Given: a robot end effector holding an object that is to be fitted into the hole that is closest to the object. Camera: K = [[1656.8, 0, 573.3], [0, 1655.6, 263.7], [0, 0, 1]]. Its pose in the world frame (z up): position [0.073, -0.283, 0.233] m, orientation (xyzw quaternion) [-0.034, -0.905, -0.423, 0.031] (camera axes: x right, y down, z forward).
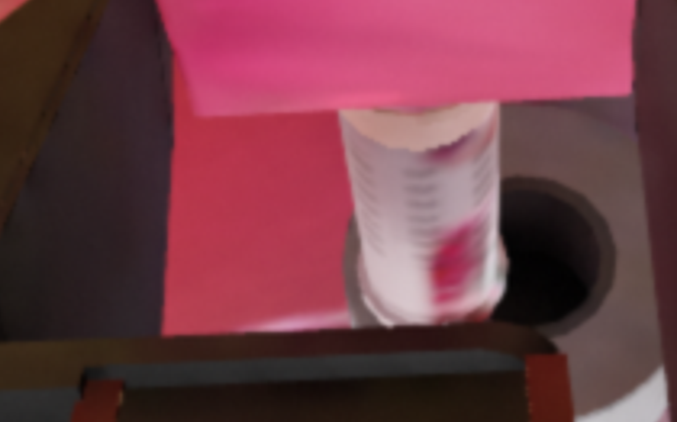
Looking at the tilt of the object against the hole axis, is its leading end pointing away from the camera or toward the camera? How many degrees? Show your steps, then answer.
Leading end at [433, 273]
50 mm back along its center line: [418, 111]
If it were straight, that would be at [421, 109]
The difference has a component of 1.7 px toward the camera
At about 6.66 px/mm, that's 1.7 / 6.66 = 0.3 mm
Its back end leans asin(0.3 / 50) = 0° that way
Answer: 0°
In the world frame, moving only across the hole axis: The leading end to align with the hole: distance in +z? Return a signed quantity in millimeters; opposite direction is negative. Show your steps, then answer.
Move right ≈ 14.4 mm, along [-1.00, 0.07, 0.04]
Move away from the camera ≈ 3.2 mm, along [-0.06, -0.25, -0.97]
z: 14.4 × 0.04 + 3.2 × -0.97 = -2.5 mm
Answer: -2.5
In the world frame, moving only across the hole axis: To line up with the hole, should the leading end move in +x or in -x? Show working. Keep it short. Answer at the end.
Move right ≈ 14.4 mm, along [-1.00, 0.07, 0.04]
Move away from the camera ≈ 3.2 mm, along [-0.06, -0.25, -0.97]
x: 14.4 × -1.0 + 3.2 × -0.06 = -14.6 mm
Answer: -x
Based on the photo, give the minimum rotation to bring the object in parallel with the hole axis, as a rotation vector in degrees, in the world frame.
[0, 0, 0]
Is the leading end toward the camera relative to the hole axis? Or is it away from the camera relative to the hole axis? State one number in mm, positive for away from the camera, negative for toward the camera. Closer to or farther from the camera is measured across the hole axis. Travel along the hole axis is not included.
-3.2
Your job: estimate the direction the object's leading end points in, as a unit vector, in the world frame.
[0.05, 0.96, -0.26]
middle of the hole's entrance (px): [524, 257]
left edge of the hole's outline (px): [446, 258]
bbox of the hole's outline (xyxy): [448, 190, 600, 326]
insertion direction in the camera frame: [-0.05, 0.43, 0.90]
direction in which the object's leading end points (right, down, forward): [-0.04, 0.43, 0.90]
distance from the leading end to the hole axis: 14.7 mm
